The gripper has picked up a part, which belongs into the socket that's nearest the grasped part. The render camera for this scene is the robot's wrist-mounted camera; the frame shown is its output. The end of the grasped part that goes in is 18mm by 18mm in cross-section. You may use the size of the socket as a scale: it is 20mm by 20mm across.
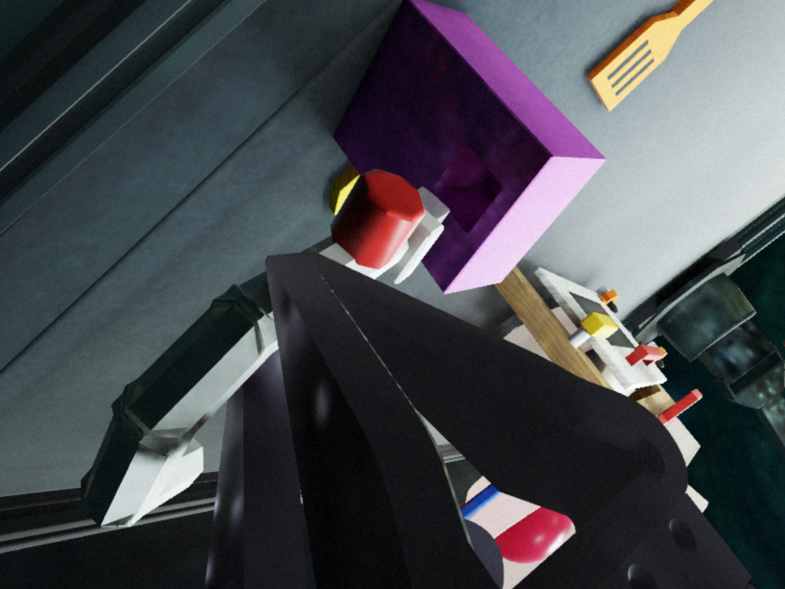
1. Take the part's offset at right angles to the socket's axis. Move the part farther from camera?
Yes
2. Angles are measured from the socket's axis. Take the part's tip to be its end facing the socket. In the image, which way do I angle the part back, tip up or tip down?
Tip down
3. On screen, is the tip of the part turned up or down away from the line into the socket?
up
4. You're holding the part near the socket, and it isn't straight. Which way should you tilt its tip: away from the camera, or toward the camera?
toward
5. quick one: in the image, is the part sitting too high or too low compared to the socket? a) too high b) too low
b
